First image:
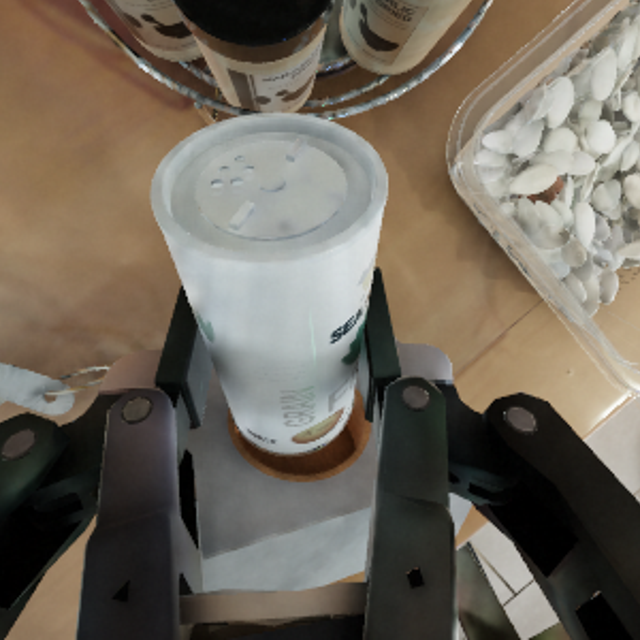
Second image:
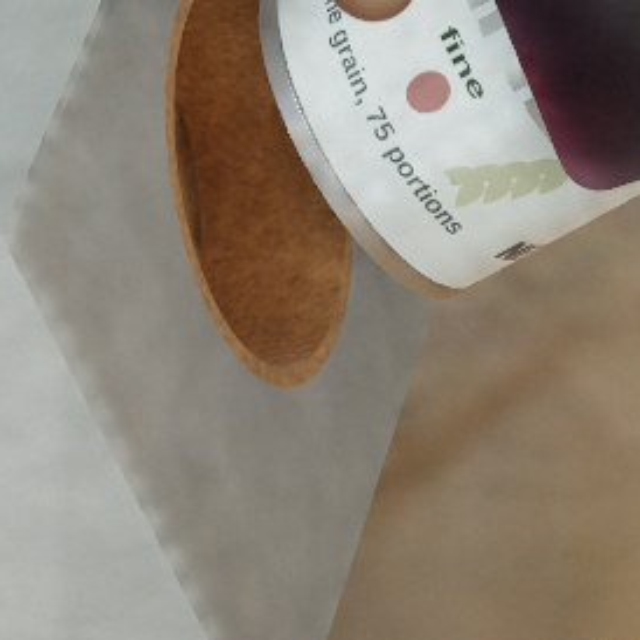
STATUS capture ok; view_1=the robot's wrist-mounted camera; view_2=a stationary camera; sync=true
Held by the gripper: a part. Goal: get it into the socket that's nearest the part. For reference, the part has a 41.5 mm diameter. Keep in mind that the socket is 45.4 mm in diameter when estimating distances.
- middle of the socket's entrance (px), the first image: (300, 413)
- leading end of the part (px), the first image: (292, 391)
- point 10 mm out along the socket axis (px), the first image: (302, 393)
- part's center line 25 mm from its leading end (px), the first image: (288, 355)
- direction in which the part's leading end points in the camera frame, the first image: [-0.01, 0.66, 0.75]
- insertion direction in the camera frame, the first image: [-0.11, 0.86, 0.50]
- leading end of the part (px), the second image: (365, 135)
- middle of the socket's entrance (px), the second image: (263, 167)
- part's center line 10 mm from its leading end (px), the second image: (438, 94)
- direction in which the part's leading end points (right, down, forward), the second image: [-0.79, 0.42, 0.45]
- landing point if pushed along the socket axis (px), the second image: (272, 150)
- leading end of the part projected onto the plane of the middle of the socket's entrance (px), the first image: (289, 414)

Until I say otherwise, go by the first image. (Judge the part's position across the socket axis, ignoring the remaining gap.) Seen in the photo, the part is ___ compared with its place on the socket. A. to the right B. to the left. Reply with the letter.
B

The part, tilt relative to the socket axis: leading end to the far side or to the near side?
far side

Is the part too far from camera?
No

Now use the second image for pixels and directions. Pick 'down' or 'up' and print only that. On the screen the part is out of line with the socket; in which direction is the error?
up

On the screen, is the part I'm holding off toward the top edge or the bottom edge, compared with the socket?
top
